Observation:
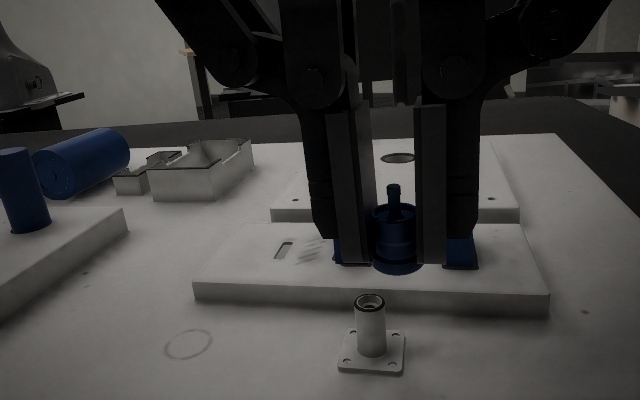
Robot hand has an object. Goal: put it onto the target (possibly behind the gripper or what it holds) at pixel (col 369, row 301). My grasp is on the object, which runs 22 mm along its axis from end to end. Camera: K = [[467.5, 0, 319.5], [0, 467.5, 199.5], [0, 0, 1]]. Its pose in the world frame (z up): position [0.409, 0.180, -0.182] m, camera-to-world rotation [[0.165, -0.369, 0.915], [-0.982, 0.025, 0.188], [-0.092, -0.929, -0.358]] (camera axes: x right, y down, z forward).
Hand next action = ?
Move the object 8 mm to the left and 1 mm nearer to the camera. Then slide it straight on.
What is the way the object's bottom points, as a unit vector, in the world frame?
[0.02, -0.02, -1.00]
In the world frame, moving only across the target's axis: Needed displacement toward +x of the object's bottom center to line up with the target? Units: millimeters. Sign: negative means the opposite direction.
-1
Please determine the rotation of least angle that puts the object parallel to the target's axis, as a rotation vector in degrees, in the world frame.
[1, 1, 0]
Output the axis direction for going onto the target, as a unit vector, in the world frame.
[0.00, 0.00, -1.00]
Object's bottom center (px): [397, 262]
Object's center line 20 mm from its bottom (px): [393, 191]
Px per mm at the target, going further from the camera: 2.1
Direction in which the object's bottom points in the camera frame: [0.11, 0.92, 0.37]
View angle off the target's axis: 56°
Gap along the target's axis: 11 mm
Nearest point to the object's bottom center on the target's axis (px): [366, 265]
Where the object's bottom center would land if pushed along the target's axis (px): [399, 299]
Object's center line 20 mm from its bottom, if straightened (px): [395, 191]
